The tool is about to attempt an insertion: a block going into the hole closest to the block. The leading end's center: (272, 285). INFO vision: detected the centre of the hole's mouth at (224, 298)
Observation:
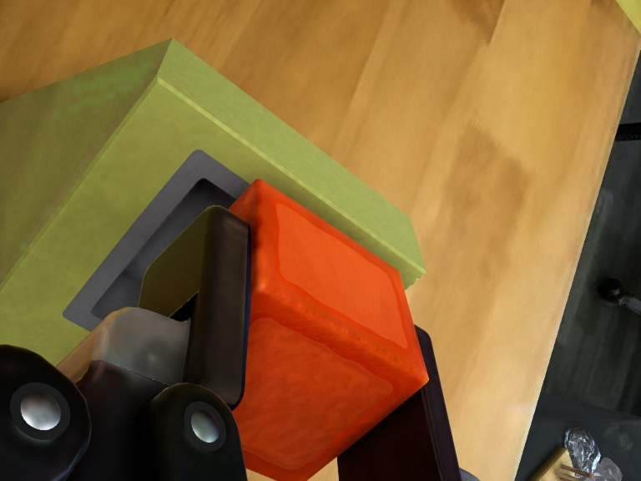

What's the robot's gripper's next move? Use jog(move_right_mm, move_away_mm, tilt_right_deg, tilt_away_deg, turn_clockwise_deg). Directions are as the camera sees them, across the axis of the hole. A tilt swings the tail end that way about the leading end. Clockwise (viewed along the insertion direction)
jog(-9.6, 9.6, -4, -6, 0)

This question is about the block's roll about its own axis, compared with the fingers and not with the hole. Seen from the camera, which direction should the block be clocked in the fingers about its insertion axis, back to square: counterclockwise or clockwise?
clockwise
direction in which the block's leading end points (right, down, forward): [-0.11, -0.63, 0.77]
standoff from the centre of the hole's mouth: 7.7 mm
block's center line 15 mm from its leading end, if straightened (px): (271, 335)
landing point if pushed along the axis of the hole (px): (272, 263)
